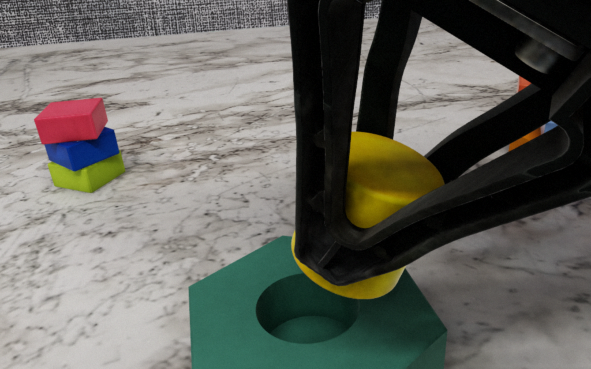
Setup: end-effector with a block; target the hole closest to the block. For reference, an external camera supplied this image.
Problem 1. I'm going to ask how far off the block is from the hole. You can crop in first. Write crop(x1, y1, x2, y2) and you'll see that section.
crop(210, 19, 560, 369)
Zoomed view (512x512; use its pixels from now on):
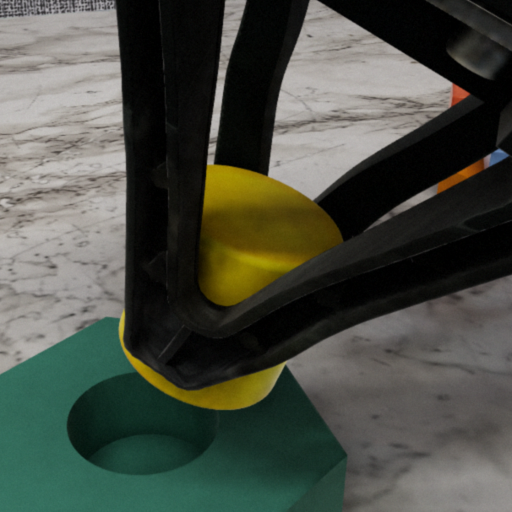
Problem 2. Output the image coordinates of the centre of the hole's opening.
[142, 418]
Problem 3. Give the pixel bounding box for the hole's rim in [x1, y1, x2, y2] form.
[66, 371, 218, 475]
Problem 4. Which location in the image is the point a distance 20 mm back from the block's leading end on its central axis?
[234, 263]
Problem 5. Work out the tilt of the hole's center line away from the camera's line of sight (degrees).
49
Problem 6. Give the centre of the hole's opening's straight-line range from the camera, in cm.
15.8 cm
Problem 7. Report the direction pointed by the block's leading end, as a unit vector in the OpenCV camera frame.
[-0.26, 0.80, 0.53]
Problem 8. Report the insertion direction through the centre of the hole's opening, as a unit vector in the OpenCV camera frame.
[0.06, 0.88, 0.46]
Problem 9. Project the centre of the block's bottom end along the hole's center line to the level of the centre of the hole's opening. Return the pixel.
[198, 444]
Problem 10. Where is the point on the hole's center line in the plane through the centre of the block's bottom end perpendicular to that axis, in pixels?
[136, 327]
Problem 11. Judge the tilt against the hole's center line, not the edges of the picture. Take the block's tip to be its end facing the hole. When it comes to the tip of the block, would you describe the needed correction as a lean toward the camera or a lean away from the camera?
Toward
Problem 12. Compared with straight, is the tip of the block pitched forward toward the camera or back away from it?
The tip is pitched back away from the camera.
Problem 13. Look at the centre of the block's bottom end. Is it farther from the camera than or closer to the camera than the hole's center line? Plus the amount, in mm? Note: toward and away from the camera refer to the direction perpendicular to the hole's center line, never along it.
8 mm closer
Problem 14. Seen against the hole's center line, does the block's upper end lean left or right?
Right
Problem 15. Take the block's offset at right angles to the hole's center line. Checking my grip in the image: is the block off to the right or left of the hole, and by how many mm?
Right, 11 mm
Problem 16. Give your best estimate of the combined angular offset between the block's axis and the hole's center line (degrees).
20
